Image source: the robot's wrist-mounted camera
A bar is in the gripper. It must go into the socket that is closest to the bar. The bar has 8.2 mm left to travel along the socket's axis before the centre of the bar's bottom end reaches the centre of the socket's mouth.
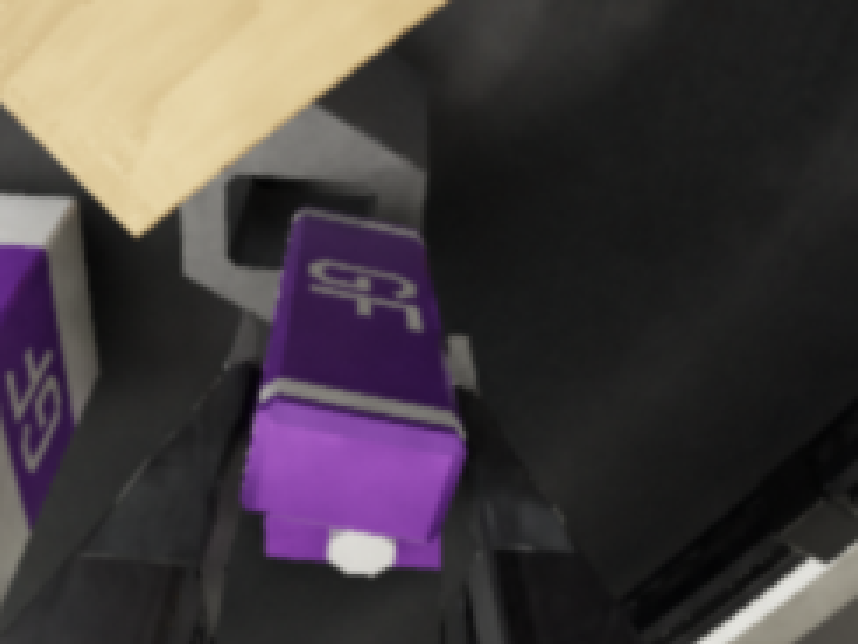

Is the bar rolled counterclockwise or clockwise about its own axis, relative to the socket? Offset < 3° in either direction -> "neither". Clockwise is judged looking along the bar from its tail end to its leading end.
Clockwise
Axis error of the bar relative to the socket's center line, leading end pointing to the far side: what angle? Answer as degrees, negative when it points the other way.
12
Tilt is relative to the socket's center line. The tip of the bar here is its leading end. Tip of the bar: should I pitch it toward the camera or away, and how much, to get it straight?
Toward, 12°
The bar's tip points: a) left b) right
a
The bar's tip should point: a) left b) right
b
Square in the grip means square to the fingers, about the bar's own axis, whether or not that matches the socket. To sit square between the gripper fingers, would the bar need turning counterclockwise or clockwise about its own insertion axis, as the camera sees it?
Counterclockwise
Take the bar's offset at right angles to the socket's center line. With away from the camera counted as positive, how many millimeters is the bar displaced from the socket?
-1.7 mm
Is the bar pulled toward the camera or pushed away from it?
pulled
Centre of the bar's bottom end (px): x=351, y=252
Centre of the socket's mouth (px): x=299, y=226
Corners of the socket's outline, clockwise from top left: x=224, y=173, x=377, y=183, x=371, y=277, x=226, y=266
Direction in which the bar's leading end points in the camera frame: [0.01, -0.35, 0.94]
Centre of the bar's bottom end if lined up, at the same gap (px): x=293, y=252
